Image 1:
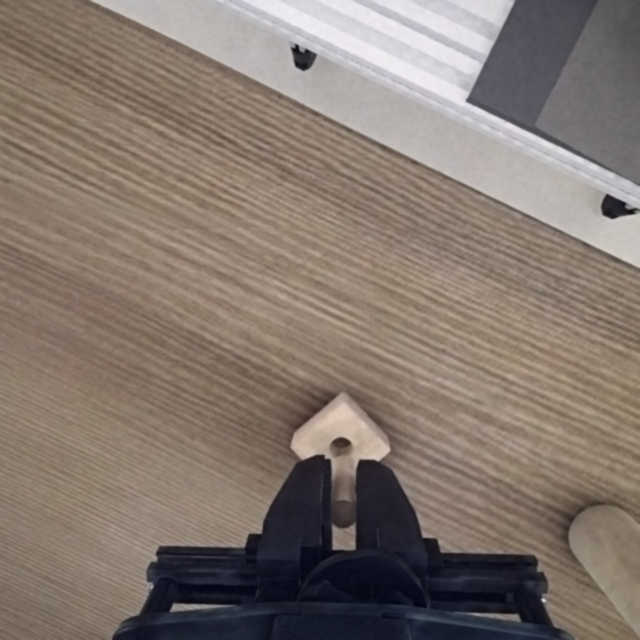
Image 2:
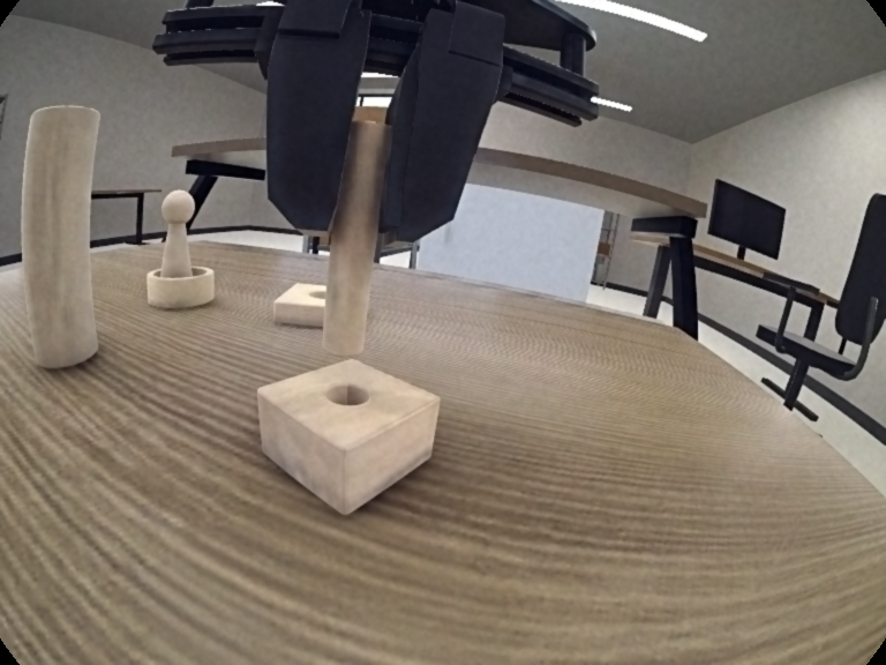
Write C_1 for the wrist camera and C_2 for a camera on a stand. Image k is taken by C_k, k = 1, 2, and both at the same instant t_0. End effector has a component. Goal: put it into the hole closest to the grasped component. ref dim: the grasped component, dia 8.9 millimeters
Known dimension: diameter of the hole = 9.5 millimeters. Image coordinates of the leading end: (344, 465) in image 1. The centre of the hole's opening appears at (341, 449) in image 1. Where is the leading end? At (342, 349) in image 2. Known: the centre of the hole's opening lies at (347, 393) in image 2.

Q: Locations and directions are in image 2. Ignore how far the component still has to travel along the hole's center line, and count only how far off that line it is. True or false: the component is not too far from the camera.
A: False
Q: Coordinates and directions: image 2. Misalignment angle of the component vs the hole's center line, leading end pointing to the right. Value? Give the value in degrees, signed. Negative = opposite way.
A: -0.9
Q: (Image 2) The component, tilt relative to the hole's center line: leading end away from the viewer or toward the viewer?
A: away
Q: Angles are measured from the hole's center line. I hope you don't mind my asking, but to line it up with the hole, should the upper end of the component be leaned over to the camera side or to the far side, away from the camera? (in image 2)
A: Far side
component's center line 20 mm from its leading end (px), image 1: (344, 483)
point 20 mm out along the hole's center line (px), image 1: (340, 469)
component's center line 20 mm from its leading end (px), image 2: (351, 258)
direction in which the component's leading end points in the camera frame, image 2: [-0.18, 0.91, 0.37]
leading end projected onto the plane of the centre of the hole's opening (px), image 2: (340, 386)
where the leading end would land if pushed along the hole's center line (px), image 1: (344, 456)
